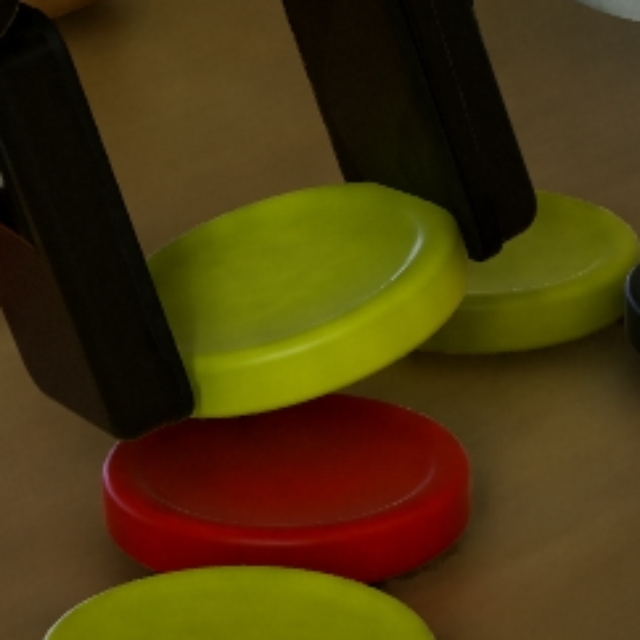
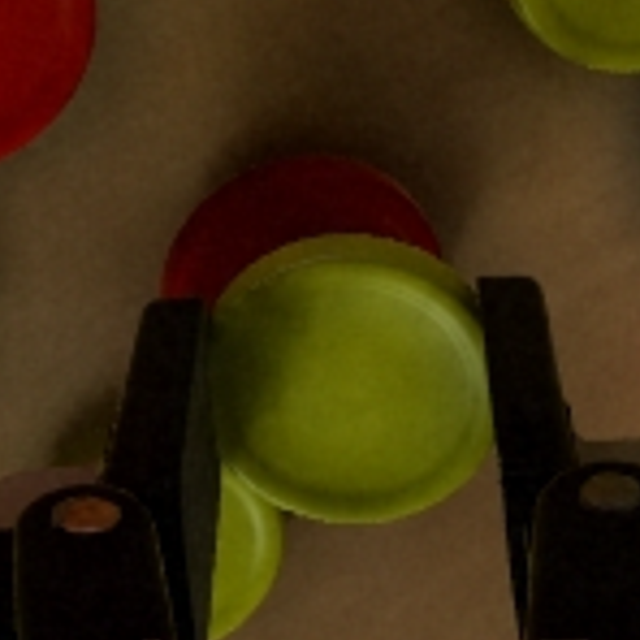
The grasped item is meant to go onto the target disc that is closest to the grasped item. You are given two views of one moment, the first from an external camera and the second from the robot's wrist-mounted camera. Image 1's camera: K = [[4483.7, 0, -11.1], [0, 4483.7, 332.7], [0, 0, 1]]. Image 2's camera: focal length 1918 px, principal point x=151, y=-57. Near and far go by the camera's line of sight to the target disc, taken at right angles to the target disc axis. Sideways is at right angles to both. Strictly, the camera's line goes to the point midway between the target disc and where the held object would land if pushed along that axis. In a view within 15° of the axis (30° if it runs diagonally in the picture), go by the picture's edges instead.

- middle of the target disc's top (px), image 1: x=285, y=458
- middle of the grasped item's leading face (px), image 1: x=293, y=326
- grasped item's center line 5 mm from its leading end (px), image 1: x=276, y=275
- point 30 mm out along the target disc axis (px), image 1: x=277, y=130
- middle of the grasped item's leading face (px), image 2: x=349, y=366
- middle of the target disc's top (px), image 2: x=309, y=303
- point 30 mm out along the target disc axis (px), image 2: x=393, y=469
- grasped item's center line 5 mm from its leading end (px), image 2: x=350, y=392
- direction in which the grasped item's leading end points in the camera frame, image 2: [0.08, -0.32, 0.94]
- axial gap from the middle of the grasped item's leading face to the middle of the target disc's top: 12.2 mm
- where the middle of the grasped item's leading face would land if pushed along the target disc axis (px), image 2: x=317, y=303
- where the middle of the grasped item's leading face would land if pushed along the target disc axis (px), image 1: x=296, y=457
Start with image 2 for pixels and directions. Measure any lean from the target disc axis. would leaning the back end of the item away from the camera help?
yes
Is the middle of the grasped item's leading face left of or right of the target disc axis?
right
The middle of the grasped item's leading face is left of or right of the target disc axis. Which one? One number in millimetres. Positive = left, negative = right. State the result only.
-0.8
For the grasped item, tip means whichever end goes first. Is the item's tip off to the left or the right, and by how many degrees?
The right, 13.2°
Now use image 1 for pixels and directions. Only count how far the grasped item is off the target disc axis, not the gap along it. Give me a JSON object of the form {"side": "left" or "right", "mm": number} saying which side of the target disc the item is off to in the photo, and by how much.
{"side": "right", "mm": 1.0}
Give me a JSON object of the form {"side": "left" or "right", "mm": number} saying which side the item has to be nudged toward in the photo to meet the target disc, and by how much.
{"side": "left", "mm": 1.0}
